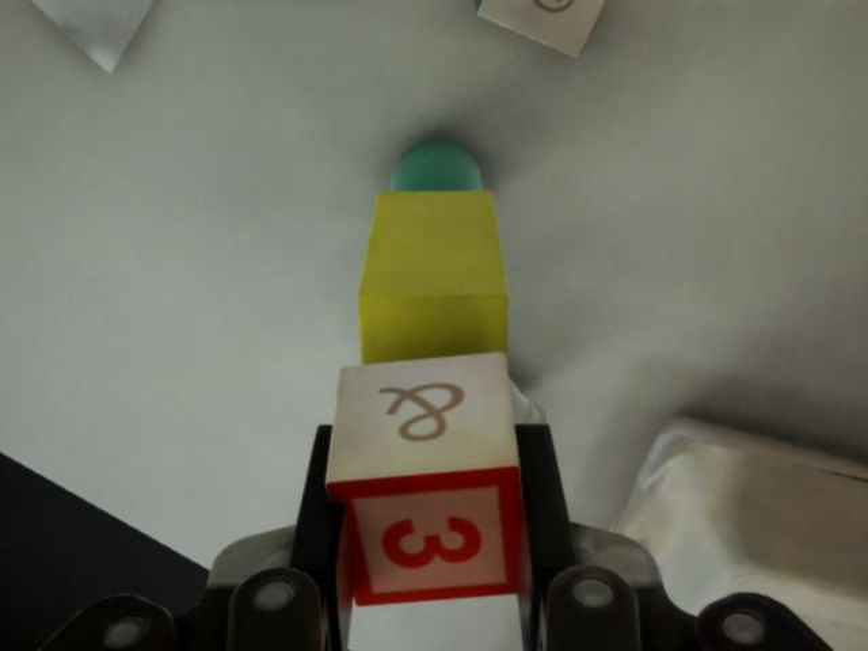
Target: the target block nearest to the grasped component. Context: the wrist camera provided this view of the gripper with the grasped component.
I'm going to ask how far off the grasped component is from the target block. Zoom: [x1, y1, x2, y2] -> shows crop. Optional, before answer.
[250, 220, 620, 590]
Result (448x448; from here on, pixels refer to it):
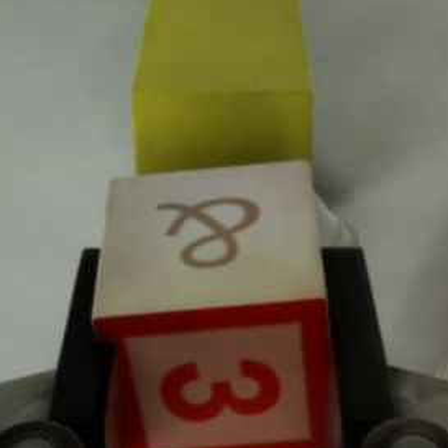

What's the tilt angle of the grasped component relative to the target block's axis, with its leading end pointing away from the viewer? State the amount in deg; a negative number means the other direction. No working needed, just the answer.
-7

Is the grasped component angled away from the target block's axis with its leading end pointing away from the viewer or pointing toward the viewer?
Toward

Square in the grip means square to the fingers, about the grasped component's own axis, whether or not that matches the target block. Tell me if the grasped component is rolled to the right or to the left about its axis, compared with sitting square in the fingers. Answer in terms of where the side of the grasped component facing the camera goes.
Left

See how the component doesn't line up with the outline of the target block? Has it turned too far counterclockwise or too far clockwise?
counterclockwise

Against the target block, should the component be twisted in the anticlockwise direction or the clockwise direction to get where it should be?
clockwise

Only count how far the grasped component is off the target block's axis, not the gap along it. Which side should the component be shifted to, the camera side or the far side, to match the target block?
The camera side, 8 mm.

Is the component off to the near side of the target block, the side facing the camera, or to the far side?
far

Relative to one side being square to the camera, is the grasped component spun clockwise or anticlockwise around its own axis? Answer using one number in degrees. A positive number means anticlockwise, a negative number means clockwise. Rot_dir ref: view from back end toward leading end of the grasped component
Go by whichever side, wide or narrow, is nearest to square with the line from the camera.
6

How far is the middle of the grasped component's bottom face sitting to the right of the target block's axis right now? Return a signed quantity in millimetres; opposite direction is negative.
0

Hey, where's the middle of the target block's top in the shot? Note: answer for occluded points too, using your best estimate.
[222, 171]

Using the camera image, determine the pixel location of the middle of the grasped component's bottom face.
[219, 243]

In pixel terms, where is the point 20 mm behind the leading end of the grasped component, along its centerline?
[220, 335]

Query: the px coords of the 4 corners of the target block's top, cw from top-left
[128, 91], [314, 89], [310, 245], [138, 247]

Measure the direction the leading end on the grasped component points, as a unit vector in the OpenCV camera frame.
[-0.01, -0.57, 0.82]

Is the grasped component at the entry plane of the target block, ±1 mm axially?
No

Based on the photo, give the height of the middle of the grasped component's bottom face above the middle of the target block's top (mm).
9

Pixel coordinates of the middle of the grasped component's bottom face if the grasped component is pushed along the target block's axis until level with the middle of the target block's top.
[219, 212]

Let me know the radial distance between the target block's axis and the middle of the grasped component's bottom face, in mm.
8
